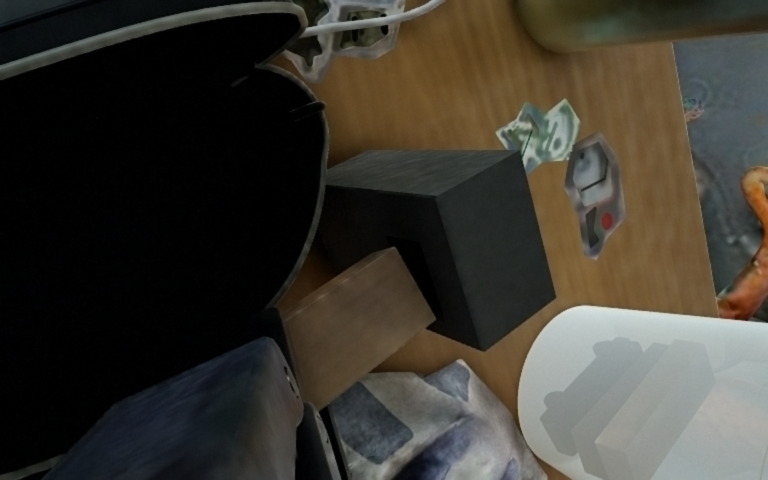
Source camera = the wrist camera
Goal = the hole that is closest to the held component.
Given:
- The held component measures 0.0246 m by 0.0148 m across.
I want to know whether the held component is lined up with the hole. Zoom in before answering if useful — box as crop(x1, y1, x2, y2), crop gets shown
crop(270, 80, 560, 370)
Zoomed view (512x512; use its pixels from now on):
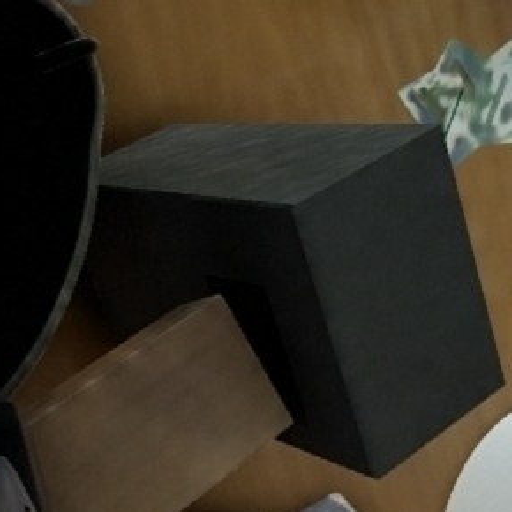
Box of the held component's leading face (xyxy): [180, 292, 295, 425]
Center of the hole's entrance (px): [256, 349]
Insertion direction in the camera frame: [0.77, -0.44, 0.45]
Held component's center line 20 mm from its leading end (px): [145, 427]
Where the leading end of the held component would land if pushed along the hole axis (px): [267, 342]
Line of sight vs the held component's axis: 63 degrees
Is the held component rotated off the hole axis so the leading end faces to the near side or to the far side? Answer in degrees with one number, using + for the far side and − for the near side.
1
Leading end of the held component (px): [236, 361]
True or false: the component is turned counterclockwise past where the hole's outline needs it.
True
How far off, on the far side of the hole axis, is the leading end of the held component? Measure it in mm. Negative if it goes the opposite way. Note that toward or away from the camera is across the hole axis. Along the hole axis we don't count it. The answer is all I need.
-5
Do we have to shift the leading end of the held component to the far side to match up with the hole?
Yes
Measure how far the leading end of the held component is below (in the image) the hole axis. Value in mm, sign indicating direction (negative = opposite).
0
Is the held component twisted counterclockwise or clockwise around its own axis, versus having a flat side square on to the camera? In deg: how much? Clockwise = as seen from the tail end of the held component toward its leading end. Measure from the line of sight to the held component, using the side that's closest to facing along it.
13 degrees clockwise
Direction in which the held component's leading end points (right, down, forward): [0.74, -0.48, 0.47]
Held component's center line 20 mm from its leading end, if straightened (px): [141, 421]
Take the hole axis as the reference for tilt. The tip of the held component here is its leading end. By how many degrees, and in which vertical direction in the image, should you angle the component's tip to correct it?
3° down
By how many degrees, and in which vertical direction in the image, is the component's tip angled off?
3° up
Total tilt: 3 degrees
